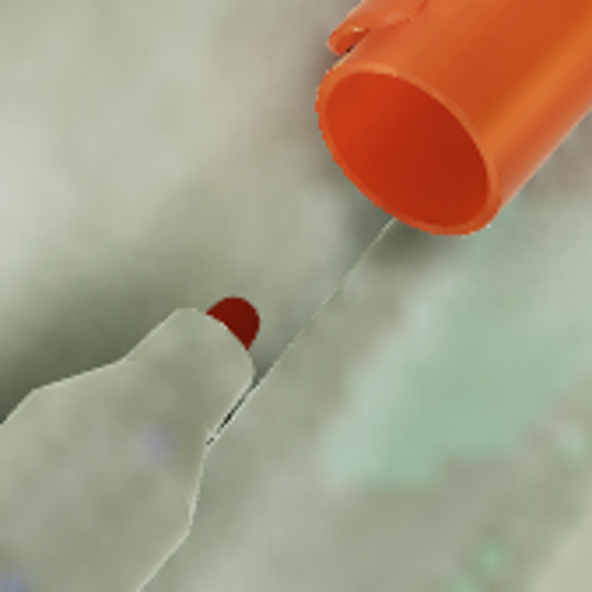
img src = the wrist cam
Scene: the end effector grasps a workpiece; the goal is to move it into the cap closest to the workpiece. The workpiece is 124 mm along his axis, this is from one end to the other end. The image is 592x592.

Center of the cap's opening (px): [405, 149]
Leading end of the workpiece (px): [248, 306]
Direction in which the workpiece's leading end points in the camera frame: [0.66, -0.61, 0.44]
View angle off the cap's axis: 54°
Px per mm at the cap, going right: 13.9
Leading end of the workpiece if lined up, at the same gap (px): [252, 307]
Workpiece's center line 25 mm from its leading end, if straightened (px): [15, 546]
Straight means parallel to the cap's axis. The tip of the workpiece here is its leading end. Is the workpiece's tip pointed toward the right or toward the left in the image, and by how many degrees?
Toward the left, 2°
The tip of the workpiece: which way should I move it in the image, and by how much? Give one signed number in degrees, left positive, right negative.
-2°
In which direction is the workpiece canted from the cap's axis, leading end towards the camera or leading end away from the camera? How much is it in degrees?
Towards, 3°
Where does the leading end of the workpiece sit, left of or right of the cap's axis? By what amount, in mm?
0 mm
